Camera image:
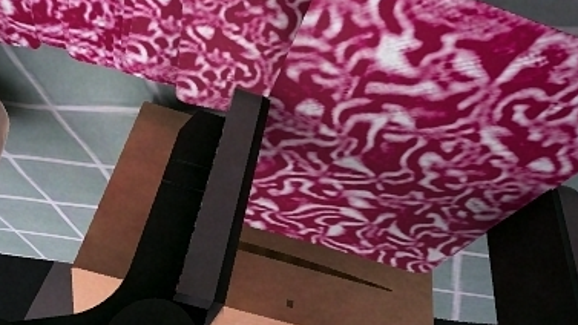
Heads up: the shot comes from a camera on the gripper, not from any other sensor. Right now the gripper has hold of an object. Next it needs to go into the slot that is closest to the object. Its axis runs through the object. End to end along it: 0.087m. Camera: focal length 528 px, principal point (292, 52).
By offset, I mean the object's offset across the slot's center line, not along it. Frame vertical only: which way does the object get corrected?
Toward the top

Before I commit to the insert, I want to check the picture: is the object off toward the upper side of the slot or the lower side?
It's off toward the lower side in the picture.

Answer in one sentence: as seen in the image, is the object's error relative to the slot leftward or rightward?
Its error is rightward.

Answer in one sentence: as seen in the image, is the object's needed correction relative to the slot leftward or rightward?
Its needed correction is leftward.
